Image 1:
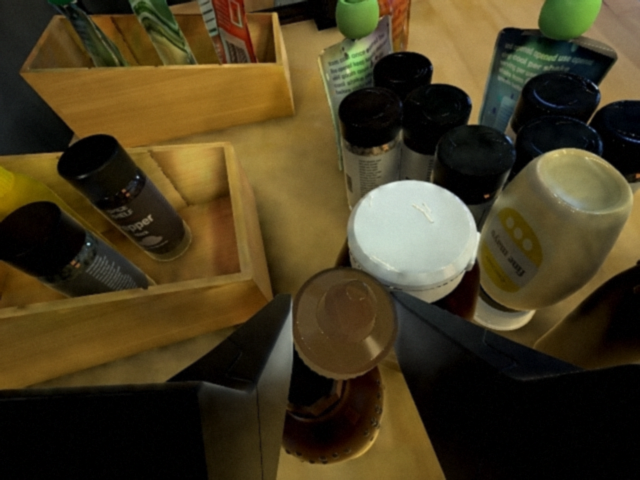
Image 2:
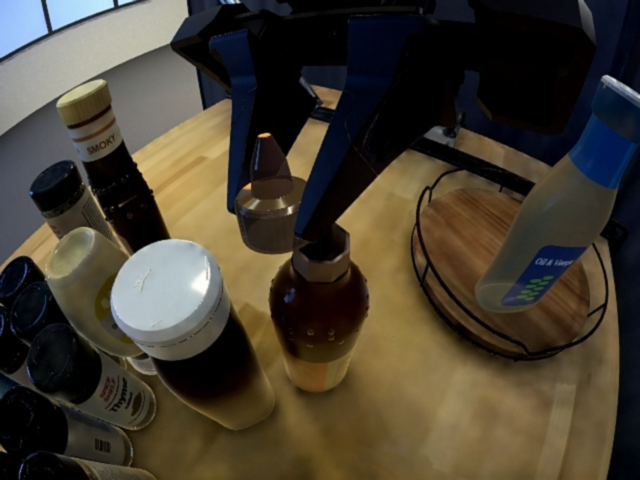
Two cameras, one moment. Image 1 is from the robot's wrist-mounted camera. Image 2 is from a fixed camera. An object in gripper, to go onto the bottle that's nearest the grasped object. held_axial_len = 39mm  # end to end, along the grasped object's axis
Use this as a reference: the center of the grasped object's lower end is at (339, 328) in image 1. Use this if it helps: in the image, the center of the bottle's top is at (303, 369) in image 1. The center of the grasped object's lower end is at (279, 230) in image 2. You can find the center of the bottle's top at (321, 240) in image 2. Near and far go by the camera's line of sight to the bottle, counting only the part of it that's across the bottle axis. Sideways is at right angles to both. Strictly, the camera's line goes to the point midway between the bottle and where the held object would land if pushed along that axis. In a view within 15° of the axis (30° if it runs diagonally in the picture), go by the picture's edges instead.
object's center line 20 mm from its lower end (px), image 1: (346, 312)
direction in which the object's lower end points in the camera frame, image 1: [-0.05, 0.44, 0.90]
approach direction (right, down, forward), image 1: [0.14, 0.53, 0.84]
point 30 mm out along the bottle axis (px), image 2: (324, 182)
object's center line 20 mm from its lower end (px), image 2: (272, 184)
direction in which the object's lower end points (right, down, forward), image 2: [0.07, 0.79, 0.61]
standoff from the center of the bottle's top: 7.3 mm
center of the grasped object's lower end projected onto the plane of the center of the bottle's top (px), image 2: (281, 242)
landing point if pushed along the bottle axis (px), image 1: (341, 335)

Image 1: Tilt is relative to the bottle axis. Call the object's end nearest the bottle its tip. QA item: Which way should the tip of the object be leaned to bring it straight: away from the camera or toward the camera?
The tip should be leaned 10° toward the camera.

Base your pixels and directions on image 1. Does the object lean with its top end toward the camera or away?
toward

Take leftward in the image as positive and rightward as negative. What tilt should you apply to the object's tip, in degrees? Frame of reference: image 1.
-7°

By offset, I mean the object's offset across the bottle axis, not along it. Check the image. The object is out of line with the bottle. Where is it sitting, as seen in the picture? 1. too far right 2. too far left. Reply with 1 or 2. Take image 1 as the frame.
1

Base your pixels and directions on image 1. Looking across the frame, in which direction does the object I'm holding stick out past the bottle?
To the right.

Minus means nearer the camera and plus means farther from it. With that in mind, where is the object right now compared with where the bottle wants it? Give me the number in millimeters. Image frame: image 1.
+3.6 mm

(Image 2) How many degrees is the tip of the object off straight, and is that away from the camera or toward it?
11°, toward the camera

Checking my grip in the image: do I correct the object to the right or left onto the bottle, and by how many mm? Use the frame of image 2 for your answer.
Right, 16.6 mm

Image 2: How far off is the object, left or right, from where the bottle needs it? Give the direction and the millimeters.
16.6 mm left
